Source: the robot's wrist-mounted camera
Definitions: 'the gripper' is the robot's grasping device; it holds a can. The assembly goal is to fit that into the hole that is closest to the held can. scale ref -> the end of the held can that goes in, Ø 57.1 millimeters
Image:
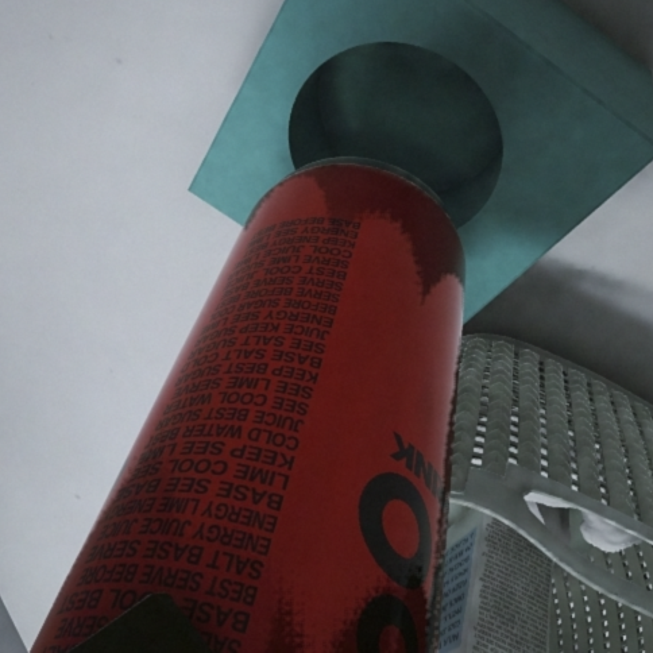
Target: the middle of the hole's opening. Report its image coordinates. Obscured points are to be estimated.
(391, 152)

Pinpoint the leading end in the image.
(357, 244)

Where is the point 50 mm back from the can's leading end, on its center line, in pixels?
(318, 385)

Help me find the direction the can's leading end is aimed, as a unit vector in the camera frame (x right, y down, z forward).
[0.19, -0.66, 0.73]

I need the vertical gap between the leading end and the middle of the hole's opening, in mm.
20.3 mm

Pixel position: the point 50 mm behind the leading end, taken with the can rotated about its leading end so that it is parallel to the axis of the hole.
(297, 379)

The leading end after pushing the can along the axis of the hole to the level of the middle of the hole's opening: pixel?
(375, 204)

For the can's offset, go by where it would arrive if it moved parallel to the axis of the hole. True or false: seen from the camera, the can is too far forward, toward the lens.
False

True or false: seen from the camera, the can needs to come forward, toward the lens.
True

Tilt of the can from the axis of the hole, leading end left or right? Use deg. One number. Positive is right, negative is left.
-5

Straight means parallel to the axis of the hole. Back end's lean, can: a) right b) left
a
